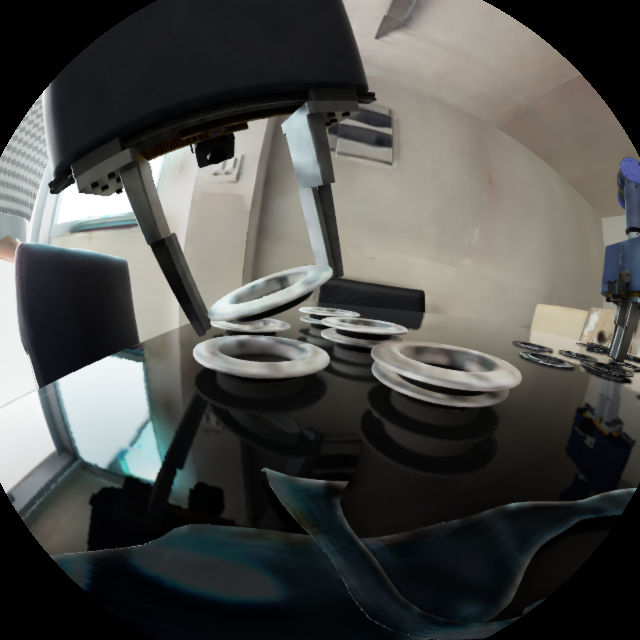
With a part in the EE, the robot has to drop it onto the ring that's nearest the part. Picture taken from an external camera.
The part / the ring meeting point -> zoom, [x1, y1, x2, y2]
[150, 190, 400, 440]
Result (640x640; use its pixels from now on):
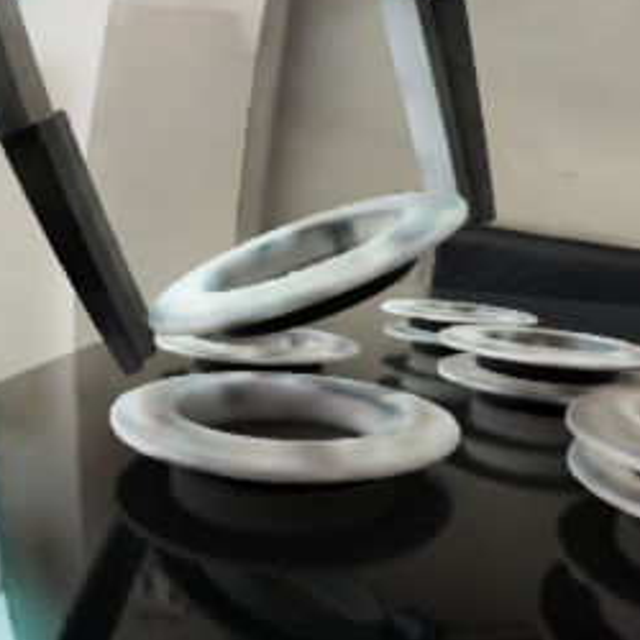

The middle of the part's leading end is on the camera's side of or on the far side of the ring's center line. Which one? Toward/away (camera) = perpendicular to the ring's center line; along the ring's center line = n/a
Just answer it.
far side

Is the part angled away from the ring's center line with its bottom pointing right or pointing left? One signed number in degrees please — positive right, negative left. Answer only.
24.2

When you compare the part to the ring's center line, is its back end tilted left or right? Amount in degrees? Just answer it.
left, 24.2 degrees

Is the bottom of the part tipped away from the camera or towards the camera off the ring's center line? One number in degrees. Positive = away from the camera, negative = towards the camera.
11.9

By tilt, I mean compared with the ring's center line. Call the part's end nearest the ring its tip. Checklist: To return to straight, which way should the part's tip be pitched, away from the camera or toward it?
The tip should be pitched 11.9° toward the camera.
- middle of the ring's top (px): (286, 402)
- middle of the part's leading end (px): (316, 286)
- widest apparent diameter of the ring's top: 337 px
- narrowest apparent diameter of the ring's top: 89 px
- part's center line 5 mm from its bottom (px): (307, 263)
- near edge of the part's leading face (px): (326, 318)
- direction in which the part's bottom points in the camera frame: [0.28, 0.88, 0.38]
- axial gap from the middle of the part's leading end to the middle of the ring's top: 2.16 cm
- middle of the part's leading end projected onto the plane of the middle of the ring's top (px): (309, 393)
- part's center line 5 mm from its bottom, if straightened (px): (318, 261)
